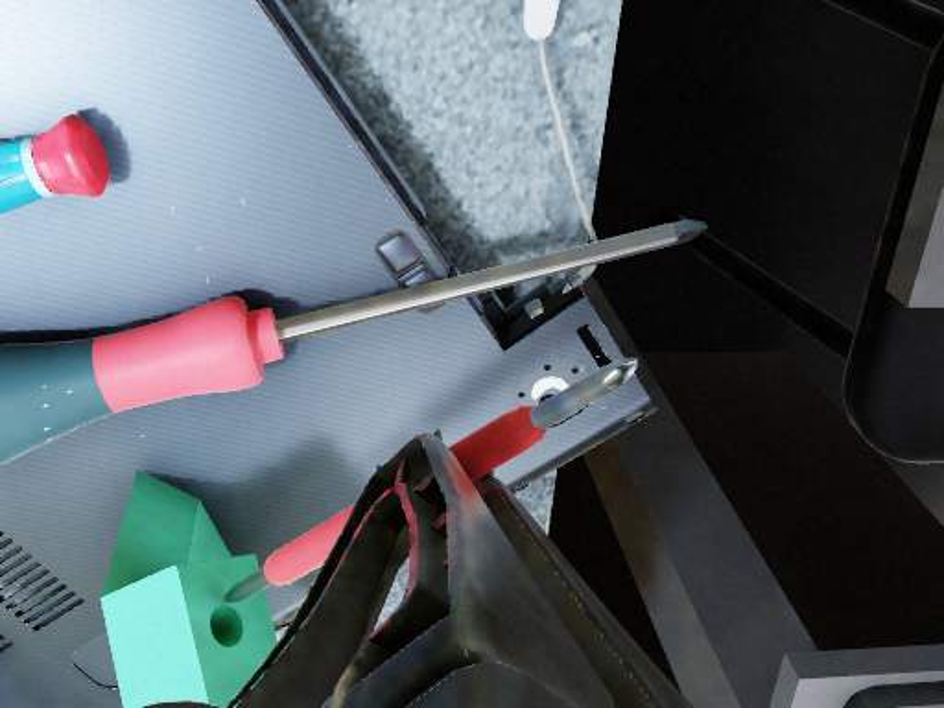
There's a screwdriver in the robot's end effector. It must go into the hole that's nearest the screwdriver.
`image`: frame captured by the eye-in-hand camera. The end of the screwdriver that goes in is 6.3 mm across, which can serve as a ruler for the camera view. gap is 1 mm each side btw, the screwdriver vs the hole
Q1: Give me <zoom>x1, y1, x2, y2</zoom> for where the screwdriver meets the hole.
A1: <zoom>120, 490, 330, 700</zoom>
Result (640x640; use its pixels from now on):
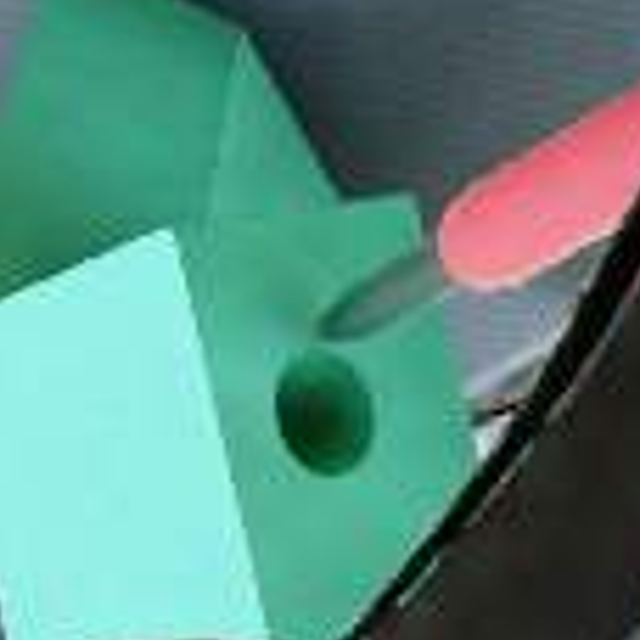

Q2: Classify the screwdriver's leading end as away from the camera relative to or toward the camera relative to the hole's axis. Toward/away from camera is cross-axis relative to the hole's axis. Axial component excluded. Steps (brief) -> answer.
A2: Leading end at (329, 330), hole at (325, 413)
Gap along the axis ≈ 1.1 mm
Pushed straight in, it lands at (317, 335)
Its miss has a component of 17.4 px away from the camera
Scale that way ≈ 11.53 px/mm
Offset = 17.4 / 11.53 = 1.5 mm
Answer: away

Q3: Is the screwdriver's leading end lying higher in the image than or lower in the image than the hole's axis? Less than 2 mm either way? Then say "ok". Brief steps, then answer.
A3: Leading end at (329, 330), hole at (325, 413)
Gap along the axis ≈ 1.1 mm
Pushed straight in, it lands at (317, 335)
Its miss has a component of 75.3 px up in the image
Scale that way ≈ 15.63 px/mm
Offset = 75.3 / 15.63 = 4.8 mm
Answer: higher

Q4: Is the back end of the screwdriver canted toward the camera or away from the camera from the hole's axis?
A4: toward
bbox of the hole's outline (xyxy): [274, 348, 374, 478]
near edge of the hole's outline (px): (279, 432)
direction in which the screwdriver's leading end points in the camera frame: [-0.69, 0.46, 0.56]
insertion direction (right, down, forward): [-0.80, 0.39, 0.45]
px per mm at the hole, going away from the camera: 11.6
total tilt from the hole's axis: 10°
